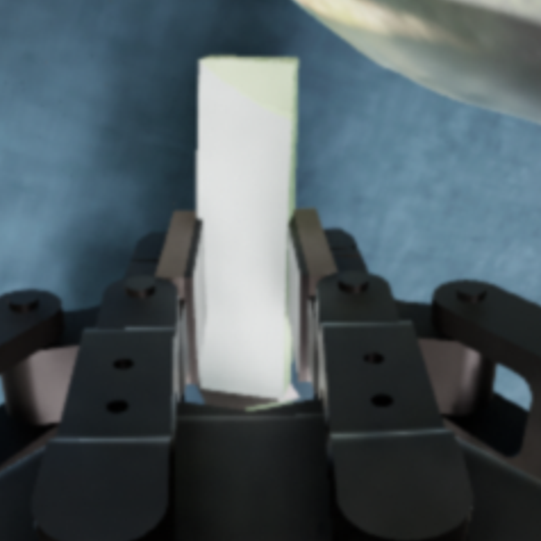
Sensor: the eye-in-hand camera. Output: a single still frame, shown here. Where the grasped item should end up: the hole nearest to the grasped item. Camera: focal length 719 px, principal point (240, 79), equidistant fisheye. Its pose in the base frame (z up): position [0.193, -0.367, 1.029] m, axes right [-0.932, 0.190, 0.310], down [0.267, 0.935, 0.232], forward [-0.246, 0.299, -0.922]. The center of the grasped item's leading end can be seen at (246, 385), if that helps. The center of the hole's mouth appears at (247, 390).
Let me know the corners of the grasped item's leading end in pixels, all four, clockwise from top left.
(212, 369), (291, 380), (283, 401), (199, 389)

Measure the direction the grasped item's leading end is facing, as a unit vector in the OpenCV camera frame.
[-0.01, 0.99, 0.12]

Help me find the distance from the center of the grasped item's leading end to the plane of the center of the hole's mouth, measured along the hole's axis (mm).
3.5 mm

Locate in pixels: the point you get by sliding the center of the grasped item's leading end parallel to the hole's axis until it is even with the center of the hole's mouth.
(245, 396)

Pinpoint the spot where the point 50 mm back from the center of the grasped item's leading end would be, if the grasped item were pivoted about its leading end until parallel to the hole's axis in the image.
(251, 187)

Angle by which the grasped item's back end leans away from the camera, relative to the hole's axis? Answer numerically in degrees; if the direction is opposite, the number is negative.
7

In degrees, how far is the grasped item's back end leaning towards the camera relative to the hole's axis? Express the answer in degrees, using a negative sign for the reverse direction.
-7

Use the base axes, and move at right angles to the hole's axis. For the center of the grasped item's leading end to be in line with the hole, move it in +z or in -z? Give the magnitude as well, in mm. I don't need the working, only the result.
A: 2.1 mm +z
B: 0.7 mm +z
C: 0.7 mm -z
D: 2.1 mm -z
D

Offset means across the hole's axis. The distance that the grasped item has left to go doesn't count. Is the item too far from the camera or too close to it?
Too close to the camera, by 2.3 mm.

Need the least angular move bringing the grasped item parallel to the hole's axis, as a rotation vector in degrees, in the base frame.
[-7, 1, 2]

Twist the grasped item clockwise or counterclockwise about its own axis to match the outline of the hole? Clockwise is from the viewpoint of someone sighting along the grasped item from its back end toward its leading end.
Counterclockwise

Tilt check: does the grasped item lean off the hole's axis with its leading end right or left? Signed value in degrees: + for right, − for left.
0

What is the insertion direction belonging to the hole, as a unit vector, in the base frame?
[0.22, 0.98, 0.00]

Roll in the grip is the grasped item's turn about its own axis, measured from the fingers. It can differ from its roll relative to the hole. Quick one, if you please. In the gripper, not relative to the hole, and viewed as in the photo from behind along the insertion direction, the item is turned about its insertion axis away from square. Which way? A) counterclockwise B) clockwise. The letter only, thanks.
B

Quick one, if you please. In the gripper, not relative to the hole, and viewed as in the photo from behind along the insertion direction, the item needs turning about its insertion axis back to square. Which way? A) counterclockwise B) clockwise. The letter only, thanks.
A

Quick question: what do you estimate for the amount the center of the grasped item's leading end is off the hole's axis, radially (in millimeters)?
2.3 mm
